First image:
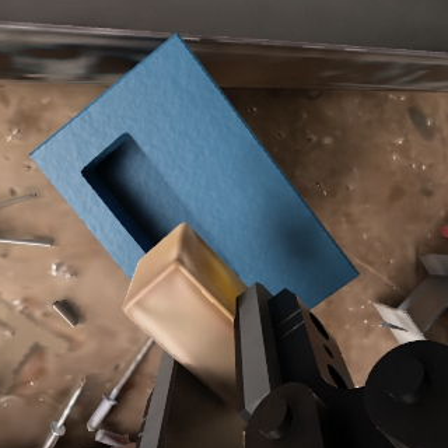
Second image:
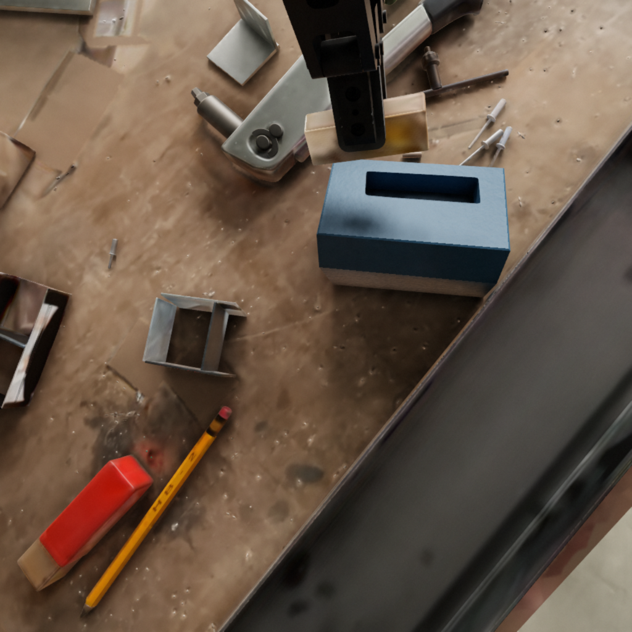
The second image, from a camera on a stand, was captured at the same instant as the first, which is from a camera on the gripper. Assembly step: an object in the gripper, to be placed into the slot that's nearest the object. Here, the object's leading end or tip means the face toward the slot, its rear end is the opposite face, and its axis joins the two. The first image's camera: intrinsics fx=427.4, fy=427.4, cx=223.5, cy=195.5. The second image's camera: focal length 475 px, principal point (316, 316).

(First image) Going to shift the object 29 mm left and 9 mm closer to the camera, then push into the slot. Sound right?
Not yet. Swing the object's rear end 7° left and 10° closer to the camera, pivoting on its leading end. Turn it 2° clockwise, as seen from its rear end. Then make that move, and slide it straight in.
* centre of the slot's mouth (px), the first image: (162, 226)
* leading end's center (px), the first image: (235, 315)
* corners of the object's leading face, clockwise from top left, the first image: (134, 260), (185, 219), (325, 366), (277, 397)
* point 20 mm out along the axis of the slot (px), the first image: (150, 241)
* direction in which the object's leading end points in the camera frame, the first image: [-0.02, -0.34, 0.94]
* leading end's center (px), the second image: (368, 150)
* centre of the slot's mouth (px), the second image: (421, 186)
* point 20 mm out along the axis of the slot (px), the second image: (426, 156)
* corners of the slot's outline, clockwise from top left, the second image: (367, 170), (479, 177), (480, 203), (363, 195)
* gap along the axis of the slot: 28 mm
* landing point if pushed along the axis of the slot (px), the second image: (367, 192)
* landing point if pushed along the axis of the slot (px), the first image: (236, 281)
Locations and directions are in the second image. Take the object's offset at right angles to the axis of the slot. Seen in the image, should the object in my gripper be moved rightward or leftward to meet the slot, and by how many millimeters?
Rightward, 29 mm
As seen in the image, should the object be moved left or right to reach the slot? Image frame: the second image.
Right
